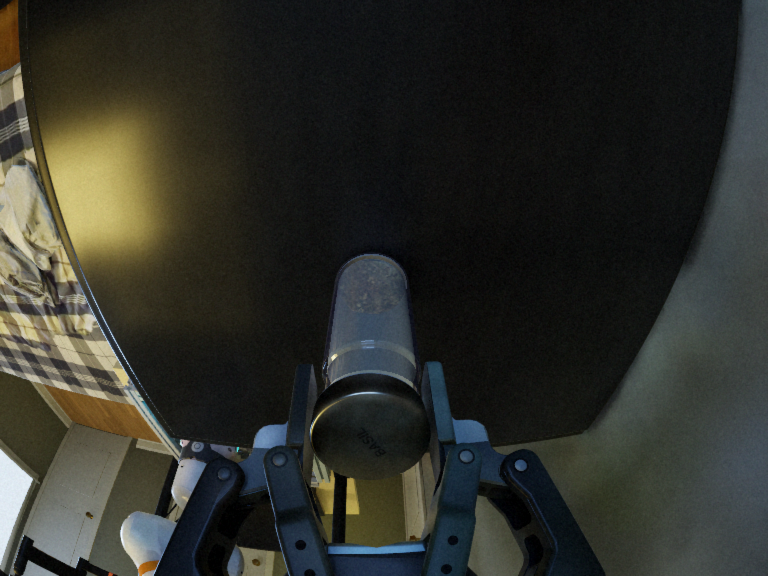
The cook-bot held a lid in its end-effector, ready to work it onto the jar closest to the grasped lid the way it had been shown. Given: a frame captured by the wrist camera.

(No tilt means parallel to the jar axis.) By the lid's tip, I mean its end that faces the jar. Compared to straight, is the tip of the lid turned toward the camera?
No
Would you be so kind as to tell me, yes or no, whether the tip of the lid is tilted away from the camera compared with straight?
Yes
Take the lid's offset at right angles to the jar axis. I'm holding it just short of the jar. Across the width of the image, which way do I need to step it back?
To the right.
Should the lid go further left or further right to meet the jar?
right
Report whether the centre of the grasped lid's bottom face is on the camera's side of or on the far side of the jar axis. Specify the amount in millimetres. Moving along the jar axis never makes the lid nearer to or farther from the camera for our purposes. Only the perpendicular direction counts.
0.3 mm to the far side
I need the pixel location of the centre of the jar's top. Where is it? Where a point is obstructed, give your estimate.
[371, 379]
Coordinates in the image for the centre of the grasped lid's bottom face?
[369, 419]
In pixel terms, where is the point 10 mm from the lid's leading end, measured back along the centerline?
[369, 435]
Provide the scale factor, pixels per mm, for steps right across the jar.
2.3
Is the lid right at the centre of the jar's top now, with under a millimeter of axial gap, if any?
No
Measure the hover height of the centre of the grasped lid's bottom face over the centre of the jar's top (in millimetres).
20.8
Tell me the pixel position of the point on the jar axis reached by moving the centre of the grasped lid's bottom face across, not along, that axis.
[371, 418]
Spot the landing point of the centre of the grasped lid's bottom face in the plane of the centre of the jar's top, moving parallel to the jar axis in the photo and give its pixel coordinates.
[369, 379]
